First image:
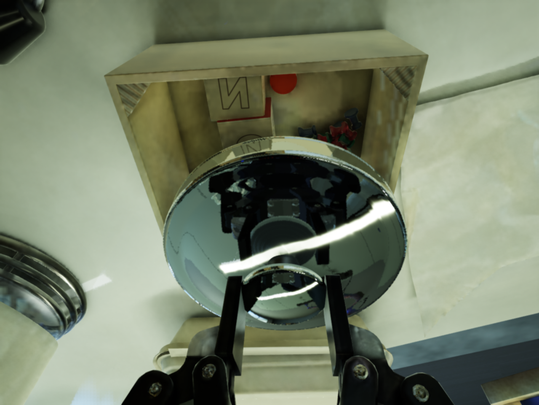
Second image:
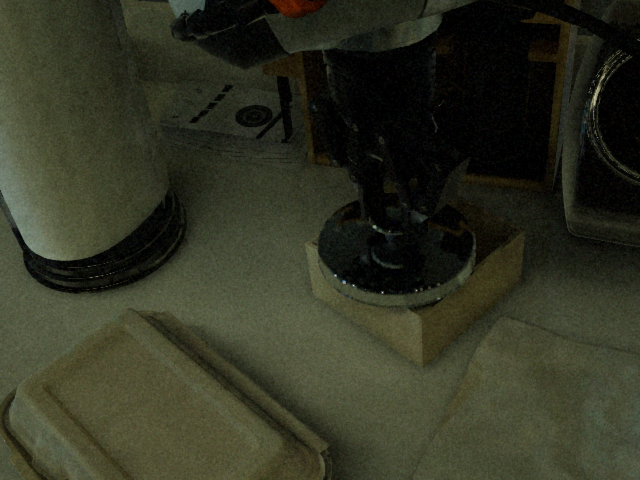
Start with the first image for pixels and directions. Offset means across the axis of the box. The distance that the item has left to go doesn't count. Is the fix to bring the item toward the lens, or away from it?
Toward the lens, 28.5 mm.
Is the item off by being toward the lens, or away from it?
Away from the lens, 28.5 mm.
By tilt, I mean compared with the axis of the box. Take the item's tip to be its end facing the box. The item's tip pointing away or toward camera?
away
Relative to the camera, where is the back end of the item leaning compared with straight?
Toward the camera
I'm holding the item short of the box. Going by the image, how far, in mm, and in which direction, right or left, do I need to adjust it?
7.0 mm, left
